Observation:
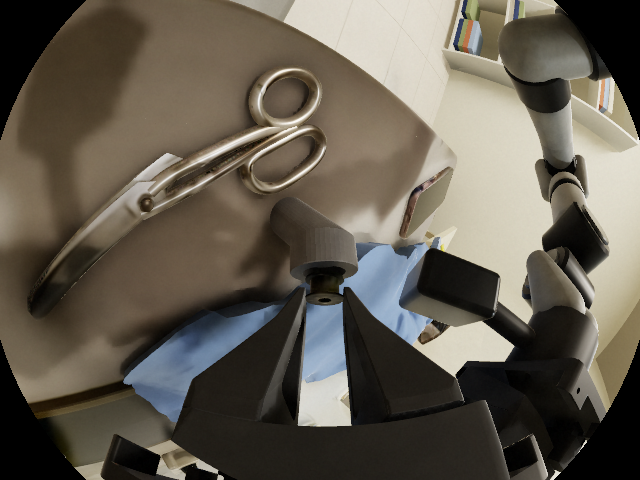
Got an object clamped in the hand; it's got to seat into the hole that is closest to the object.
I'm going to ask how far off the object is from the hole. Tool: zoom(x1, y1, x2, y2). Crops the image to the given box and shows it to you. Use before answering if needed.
zoom(270, 240, 370, 340)
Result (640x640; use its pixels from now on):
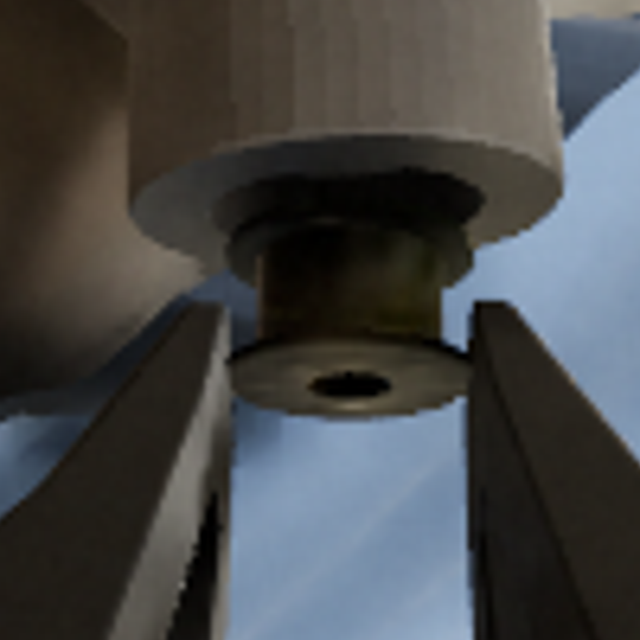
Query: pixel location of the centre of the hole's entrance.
(347, 212)
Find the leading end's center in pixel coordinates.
(350, 250)
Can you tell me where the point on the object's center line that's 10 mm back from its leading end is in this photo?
(350, 365)
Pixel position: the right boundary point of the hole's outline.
(484, 203)
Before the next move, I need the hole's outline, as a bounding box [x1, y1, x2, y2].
[209, 165, 483, 251]
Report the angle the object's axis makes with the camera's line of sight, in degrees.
66°
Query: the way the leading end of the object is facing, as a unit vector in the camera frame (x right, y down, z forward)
[0.01, -0.84, 0.55]
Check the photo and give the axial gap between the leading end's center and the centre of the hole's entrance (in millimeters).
3 mm
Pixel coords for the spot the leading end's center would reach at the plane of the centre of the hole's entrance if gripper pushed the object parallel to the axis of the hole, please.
(349, 221)
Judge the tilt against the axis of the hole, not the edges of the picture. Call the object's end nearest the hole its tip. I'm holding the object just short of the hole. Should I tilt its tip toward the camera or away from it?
Toward the camera.
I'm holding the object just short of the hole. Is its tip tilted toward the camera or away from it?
Away from the camera.
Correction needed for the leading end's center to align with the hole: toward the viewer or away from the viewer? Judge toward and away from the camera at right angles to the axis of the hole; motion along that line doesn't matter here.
Toward
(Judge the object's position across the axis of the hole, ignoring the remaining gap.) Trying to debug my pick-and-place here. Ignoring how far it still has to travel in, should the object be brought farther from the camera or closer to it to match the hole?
Closer
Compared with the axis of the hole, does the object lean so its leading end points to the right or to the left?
Right
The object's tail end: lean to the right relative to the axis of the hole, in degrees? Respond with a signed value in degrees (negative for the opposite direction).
-3
